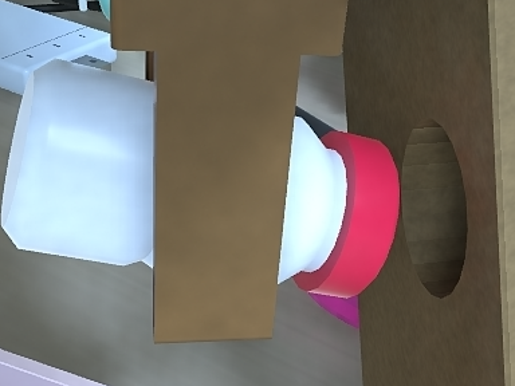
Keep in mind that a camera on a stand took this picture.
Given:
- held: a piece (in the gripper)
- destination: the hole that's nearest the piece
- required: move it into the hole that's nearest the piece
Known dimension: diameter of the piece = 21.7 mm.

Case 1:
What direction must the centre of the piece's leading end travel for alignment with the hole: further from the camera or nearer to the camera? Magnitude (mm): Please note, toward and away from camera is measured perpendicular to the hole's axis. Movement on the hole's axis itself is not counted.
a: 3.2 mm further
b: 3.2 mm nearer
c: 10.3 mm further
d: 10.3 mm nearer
a
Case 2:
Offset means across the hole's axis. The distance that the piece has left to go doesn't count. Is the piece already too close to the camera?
Yes
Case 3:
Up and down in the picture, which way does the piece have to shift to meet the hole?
Up
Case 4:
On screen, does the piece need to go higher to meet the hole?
Yes
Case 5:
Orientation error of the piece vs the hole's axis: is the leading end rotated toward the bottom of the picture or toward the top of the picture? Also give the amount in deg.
Down, 15 deg
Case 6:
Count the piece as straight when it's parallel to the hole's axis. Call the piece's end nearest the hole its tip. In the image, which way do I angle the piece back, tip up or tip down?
Tip up
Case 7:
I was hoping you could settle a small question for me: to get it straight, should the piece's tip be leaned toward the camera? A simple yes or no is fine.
Yes
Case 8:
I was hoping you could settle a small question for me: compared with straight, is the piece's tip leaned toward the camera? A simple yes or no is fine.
No
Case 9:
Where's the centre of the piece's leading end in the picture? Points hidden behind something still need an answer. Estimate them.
[364, 219]
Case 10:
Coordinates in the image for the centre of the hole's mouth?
[431, 208]
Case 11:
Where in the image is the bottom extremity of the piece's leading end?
[352, 299]
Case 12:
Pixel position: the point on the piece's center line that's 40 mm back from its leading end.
[53, 156]
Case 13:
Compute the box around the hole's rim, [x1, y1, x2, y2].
[400, 118, 467, 298]
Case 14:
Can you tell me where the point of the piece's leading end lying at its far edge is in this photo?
[332, 219]
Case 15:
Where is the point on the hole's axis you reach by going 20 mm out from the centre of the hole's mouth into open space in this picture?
[288, 221]
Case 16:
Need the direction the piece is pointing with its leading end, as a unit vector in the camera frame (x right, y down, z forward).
[0.90, 0.17, 0.40]
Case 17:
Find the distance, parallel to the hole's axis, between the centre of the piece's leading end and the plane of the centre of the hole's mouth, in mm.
10.6 mm
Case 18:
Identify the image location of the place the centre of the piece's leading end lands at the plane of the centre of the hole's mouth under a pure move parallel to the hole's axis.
[440, 213]
